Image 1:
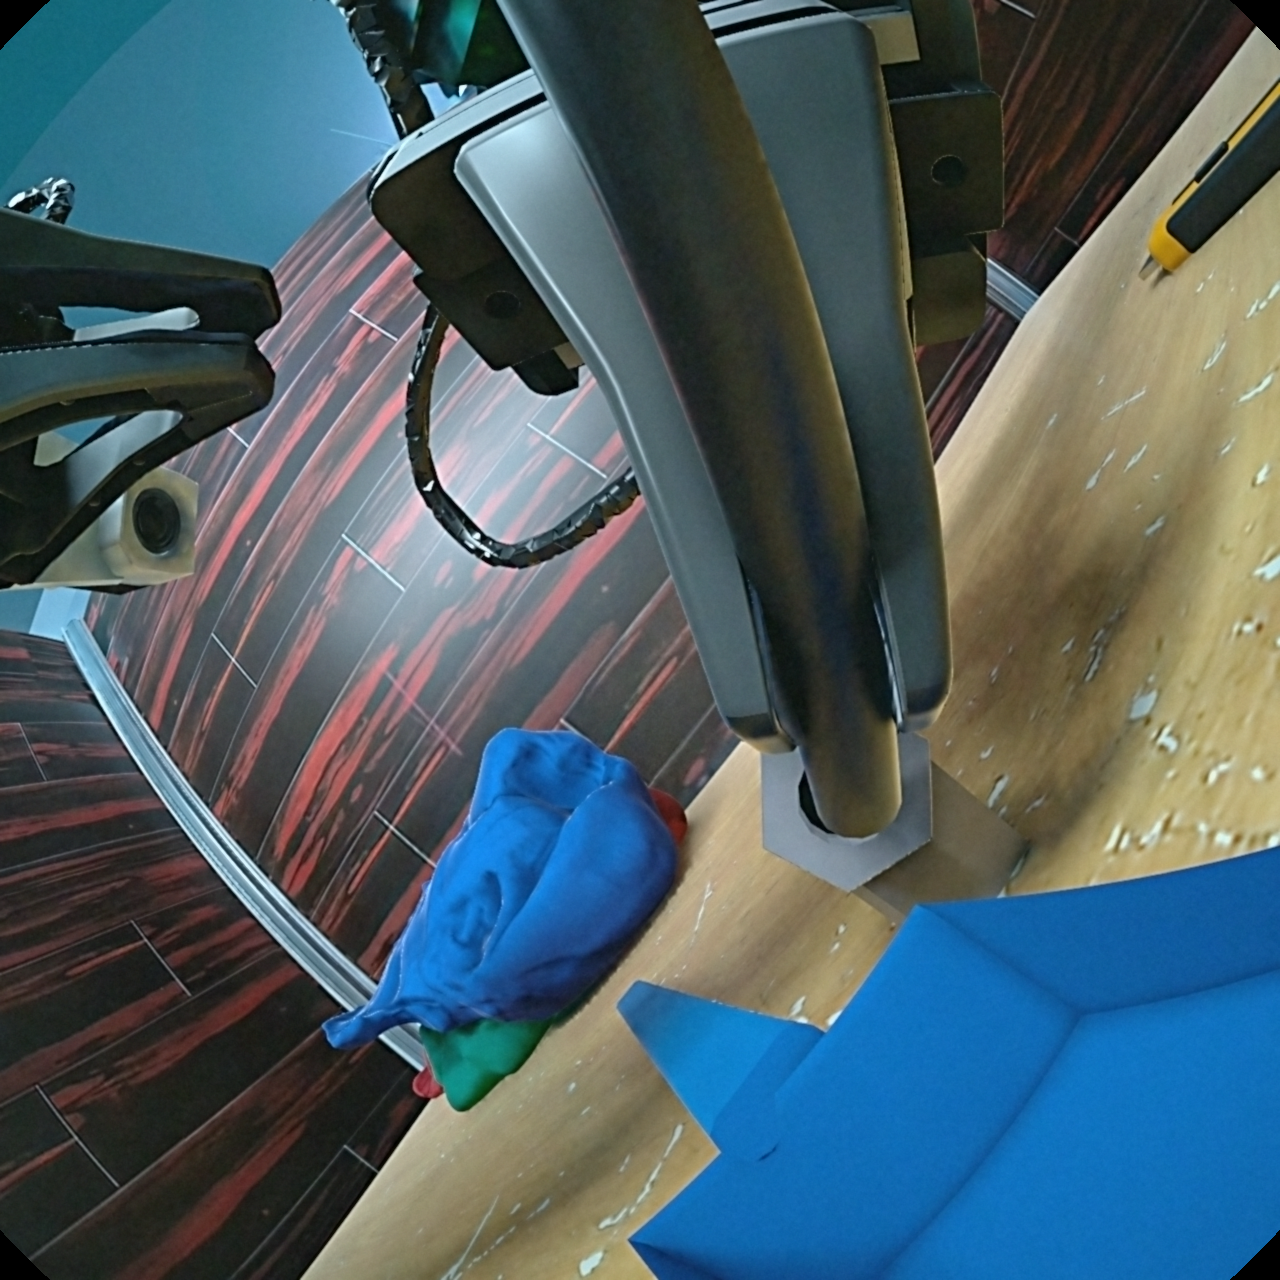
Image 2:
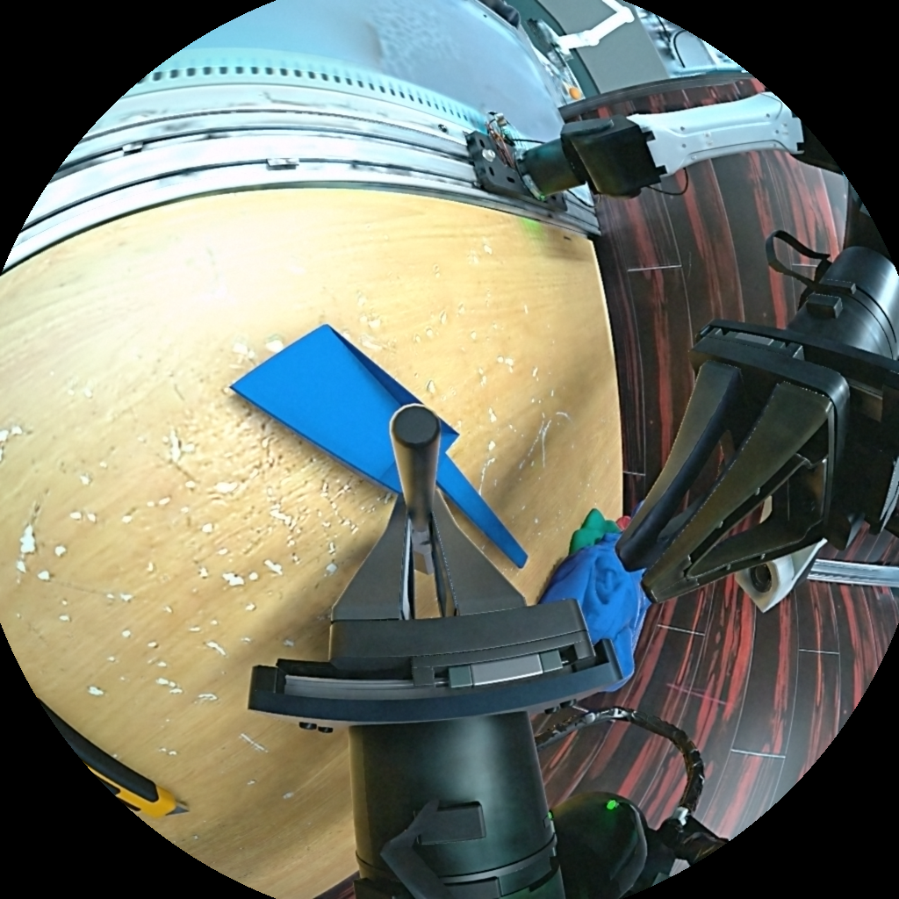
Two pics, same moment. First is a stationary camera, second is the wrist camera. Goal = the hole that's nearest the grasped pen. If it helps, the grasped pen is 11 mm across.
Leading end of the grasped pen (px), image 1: [859, 805]
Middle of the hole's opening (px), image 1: [847, 795]
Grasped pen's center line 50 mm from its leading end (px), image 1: [772, 436]
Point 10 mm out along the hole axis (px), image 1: [852, 800]
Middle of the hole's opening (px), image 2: [425, 535]
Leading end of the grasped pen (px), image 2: [421, 522]
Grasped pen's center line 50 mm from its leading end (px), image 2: [419, 501]
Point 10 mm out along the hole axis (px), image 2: [422, 522]
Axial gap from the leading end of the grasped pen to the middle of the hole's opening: 9 mm
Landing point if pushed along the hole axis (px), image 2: [423, 534]
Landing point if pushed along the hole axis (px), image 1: [854, 800]

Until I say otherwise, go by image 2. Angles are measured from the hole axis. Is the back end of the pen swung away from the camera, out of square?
No

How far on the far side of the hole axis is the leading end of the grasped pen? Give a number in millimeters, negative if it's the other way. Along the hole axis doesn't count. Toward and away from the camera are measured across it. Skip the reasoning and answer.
1

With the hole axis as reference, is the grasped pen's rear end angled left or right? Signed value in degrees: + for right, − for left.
1.4
